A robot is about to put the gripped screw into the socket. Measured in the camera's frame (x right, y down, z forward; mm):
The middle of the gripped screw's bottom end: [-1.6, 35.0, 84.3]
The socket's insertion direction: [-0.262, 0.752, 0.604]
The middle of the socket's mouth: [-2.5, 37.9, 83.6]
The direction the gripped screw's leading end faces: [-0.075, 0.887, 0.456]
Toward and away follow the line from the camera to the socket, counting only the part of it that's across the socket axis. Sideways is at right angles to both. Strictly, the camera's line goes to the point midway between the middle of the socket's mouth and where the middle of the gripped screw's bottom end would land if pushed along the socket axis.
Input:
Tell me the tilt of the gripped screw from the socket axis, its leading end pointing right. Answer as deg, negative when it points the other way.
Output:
14.5

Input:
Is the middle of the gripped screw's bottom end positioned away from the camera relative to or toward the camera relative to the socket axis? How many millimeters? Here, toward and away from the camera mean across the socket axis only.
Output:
Away, 2.3 mm

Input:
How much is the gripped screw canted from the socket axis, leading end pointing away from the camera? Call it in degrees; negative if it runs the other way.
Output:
-6.3
